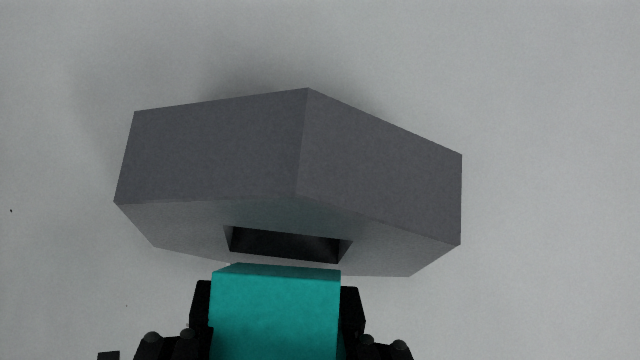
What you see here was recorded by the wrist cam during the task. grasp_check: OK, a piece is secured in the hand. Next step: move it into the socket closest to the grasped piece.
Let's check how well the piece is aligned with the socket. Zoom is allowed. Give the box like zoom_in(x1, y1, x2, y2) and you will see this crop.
zoom_in(180, 130, 410, 360)
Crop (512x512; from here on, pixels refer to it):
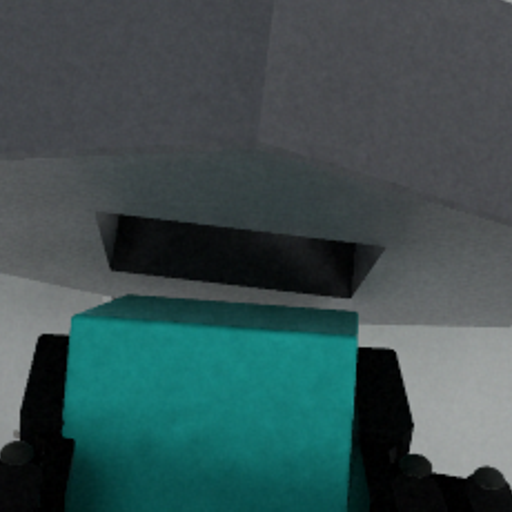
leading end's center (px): [228, 312]
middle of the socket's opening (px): [235, 259]
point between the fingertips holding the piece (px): [216, 398]
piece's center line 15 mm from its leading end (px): [221, 411]
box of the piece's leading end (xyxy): [70, 293, 359, 335]
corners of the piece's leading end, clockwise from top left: [70, 314], [124, 293], [359, 310], [358, 335]
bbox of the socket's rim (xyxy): [93, 211, 386, 299]
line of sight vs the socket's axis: 77.8°
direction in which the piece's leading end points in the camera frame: [0.07, -0.99, 0.07]
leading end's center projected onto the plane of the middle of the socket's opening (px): [235, 259]
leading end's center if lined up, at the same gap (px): [229, 312]

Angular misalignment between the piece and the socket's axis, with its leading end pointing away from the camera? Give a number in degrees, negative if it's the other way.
-15.2

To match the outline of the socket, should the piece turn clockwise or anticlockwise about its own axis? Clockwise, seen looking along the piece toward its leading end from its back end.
clockwise

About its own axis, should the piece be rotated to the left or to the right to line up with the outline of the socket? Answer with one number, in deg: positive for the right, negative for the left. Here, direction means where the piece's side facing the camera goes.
6.6

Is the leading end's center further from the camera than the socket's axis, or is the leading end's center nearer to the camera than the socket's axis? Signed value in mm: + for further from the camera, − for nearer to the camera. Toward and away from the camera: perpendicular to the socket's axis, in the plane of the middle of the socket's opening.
0.0

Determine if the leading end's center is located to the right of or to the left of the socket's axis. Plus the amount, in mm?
left, 0.1 mm

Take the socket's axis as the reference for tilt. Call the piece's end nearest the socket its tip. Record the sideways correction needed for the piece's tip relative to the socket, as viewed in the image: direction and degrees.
Right, 2.8°

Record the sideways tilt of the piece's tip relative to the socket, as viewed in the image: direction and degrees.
Left, 2.8°

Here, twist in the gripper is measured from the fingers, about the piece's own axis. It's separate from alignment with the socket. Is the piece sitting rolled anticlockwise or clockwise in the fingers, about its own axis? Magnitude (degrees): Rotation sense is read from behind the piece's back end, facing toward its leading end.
anticlockwise, 9.1°
